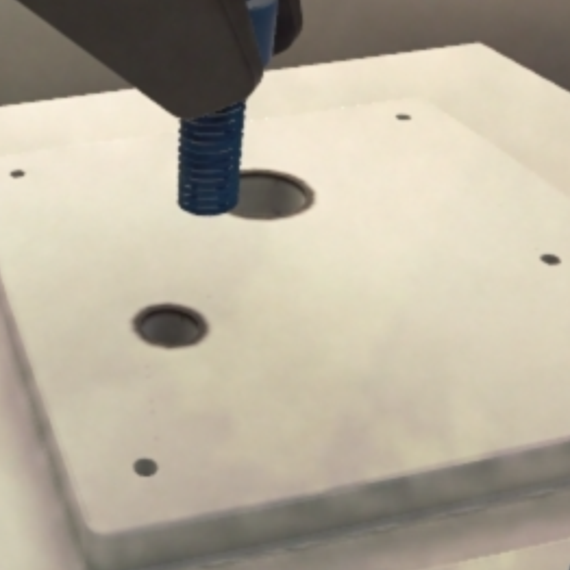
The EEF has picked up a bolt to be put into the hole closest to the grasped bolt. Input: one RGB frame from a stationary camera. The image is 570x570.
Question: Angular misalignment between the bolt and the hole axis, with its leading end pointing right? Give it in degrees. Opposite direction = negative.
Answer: -1
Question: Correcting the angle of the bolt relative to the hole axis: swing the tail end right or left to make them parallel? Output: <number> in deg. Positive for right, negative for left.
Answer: -1
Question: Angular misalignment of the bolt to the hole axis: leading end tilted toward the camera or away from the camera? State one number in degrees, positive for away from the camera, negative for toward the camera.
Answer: 1
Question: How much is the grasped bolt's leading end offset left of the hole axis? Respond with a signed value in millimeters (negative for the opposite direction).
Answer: -4.7
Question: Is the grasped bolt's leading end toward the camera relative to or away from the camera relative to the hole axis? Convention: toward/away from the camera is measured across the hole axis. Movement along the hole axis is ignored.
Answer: Toward
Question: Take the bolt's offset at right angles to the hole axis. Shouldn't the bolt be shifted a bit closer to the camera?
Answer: No
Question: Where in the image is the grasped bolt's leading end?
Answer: (207, 203)
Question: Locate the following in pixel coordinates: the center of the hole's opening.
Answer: (169, 325)
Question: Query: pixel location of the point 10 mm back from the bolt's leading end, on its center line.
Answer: (212, 135)
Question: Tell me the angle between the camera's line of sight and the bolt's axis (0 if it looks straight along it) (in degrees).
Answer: 60°
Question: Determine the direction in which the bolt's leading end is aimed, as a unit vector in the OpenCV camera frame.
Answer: [0.04, 0.82, 0.58]
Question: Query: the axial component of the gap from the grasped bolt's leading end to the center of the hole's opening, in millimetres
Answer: 30.1 mm
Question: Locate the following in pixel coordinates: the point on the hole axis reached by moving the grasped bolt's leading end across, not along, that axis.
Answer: (174, 158)
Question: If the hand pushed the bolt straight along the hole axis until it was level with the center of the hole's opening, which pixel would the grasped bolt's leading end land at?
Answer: (198, 378)
